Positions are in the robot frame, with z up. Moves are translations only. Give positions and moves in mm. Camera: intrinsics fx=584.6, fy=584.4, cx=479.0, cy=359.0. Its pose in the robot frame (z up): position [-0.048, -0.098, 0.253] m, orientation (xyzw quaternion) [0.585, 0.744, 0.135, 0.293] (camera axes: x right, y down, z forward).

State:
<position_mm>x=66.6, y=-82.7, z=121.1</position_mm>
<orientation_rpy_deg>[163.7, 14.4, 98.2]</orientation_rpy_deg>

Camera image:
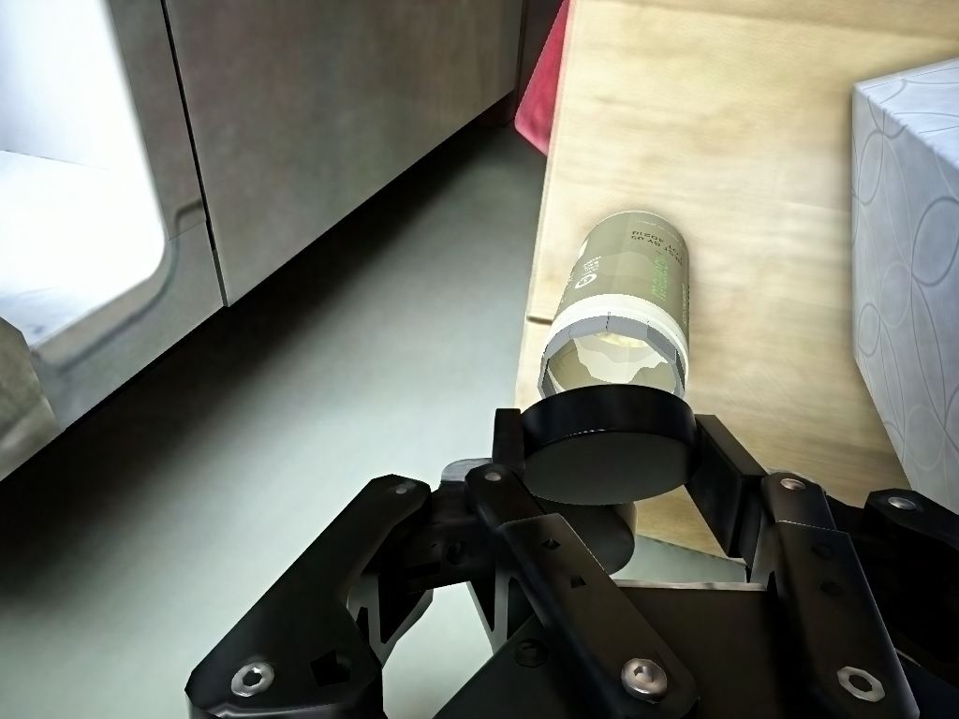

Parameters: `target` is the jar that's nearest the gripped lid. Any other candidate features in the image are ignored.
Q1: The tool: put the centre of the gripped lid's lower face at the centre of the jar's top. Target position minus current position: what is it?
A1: x=-0.5, y=-0.1, z=-18.6

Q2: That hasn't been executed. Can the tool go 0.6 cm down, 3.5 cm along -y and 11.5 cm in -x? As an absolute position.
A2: x=-48.4, y=-117.7, z=115.1
